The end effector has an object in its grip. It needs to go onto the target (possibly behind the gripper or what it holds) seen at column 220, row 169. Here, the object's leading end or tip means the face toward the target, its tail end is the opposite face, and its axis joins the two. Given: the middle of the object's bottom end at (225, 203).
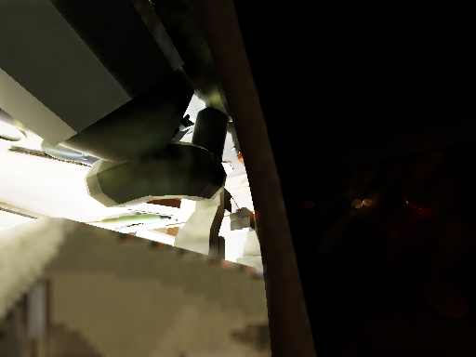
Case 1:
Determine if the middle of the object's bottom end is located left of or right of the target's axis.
Right
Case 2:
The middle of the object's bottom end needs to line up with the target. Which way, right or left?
Left
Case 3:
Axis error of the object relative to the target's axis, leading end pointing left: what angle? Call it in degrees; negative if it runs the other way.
+1
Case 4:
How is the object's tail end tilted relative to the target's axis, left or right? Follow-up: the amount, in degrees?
Right, 1°
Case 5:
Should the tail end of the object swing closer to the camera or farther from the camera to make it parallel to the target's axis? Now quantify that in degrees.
Farther, 1°
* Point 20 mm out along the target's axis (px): (220, 189)
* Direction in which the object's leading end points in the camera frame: [-0.06, -0.82, 0.57]
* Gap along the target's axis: 32 mm
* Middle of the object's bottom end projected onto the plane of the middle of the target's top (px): (225, 170)
